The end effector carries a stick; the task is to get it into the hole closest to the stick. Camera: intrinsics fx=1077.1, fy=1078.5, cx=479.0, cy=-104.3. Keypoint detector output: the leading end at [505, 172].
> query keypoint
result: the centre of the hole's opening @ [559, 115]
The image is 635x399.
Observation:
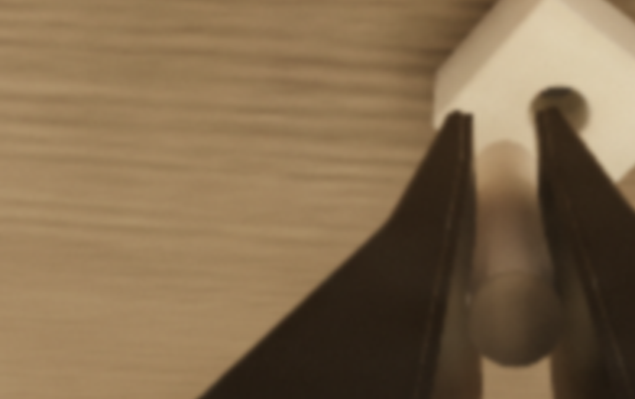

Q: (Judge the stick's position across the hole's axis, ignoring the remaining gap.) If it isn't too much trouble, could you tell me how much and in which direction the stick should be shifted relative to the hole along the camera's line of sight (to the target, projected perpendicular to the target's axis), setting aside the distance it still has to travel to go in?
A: 4 mm away from the camera
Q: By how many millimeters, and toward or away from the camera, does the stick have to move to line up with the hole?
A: 4 mm away from the camera.
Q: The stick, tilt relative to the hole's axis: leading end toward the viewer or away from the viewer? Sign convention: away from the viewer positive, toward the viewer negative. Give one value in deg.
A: 19
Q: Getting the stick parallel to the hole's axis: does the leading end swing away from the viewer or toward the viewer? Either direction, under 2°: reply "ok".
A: toward
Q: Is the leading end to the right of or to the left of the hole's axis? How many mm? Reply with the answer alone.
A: left, 8 mm
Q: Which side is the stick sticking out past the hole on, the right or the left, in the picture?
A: left
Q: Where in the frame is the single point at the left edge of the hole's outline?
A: [528, 117]
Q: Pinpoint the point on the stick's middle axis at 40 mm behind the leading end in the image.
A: [512, 283]
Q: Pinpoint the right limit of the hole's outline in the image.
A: [590, 112]
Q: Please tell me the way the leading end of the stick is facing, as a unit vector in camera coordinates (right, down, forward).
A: [0.01, -0.02, 1.00]
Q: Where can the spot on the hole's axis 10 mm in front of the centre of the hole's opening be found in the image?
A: [564, 151]
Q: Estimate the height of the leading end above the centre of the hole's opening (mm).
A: 20 mm
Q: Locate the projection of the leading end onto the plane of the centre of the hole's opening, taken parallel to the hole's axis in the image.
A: [502, 96]
